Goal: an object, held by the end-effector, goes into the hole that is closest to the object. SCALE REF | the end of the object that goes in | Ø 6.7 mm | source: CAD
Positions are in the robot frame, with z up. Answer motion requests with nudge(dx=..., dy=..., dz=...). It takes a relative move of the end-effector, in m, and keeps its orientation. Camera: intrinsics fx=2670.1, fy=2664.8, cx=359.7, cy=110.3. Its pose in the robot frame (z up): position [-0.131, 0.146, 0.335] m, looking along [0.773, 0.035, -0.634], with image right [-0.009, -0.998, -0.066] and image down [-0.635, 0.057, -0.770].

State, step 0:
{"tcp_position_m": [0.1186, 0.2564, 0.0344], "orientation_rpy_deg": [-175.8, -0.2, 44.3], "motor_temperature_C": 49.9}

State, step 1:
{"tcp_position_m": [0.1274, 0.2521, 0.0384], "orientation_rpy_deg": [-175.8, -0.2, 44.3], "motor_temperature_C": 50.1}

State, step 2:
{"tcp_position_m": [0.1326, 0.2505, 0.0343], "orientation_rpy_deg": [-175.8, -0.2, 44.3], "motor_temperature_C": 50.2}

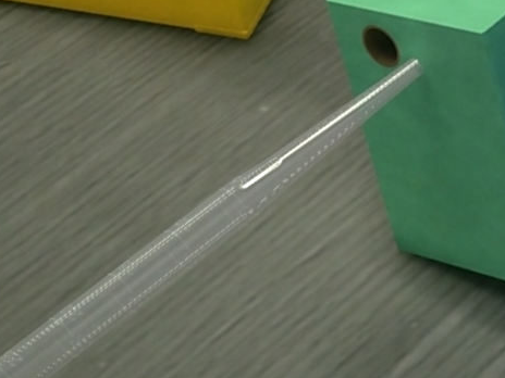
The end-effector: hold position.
nudge(dx=0.0000, dy=0.0000, dz=0.0000)

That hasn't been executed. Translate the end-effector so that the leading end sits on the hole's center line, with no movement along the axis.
nudge(dx=0.0057, dy=0.0067, dz=-0.0003)
